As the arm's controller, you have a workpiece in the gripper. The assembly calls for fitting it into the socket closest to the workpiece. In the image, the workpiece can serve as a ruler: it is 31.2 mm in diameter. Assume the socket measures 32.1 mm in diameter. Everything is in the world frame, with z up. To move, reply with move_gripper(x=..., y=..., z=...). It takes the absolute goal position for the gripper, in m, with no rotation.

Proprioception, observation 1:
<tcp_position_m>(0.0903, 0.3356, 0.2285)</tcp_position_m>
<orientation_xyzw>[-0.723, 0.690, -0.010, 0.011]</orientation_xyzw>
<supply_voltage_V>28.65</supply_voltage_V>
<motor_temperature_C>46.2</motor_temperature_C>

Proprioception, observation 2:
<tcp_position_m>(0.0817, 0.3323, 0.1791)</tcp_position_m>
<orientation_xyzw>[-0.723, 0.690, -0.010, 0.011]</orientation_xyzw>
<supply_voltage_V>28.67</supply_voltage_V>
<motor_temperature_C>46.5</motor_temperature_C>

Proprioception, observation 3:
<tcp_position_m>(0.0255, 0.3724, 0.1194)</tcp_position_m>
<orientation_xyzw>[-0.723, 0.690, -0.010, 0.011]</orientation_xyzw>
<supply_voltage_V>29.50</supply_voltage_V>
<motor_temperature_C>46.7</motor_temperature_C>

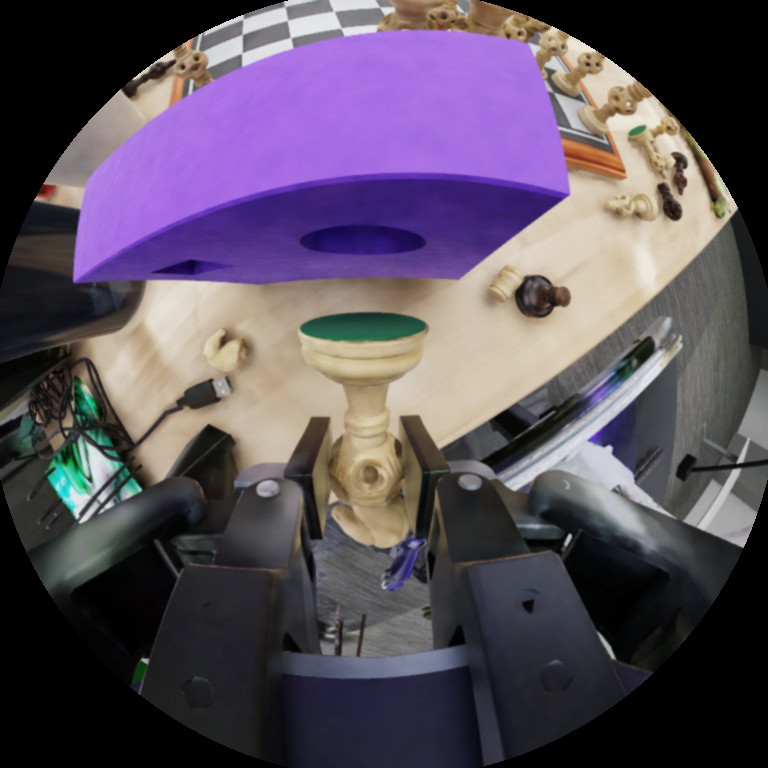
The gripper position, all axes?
(0.0255, 0.3724, 0.1194)

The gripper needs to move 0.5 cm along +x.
move_gripper(x=0.0305, y=0.3724, z=0.1194)

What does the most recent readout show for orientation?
[-0.723, 0.690, -0.010, 0.011]

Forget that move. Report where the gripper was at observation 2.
(0.0817, 0.3323, 0.1791)
